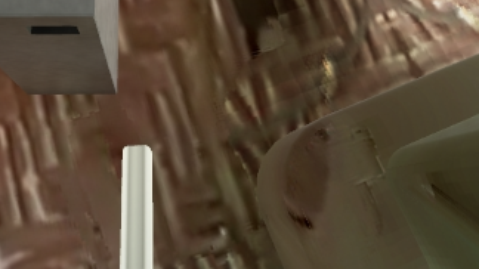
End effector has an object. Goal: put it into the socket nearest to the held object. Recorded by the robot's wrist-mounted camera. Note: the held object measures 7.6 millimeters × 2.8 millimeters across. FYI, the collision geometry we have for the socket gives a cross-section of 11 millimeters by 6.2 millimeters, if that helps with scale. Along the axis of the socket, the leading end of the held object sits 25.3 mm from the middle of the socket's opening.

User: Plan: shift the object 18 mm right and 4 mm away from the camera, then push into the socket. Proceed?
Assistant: Not yet. That move goes the wrong way. Tilt the object's back end 8° away from the camera, pivoting on its leading end. Twist it 9° clockwise, as seen from its back end. Move the object 18 mm left and 4 mm away from the camera. Then guide it straight in.
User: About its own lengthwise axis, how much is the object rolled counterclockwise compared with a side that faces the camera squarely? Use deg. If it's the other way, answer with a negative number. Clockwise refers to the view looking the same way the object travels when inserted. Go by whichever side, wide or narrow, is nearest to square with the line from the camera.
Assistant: 10
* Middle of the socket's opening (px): [53, 30]
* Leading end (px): [137, 147]
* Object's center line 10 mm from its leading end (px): [137, 199]
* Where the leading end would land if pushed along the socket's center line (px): [138, 27]
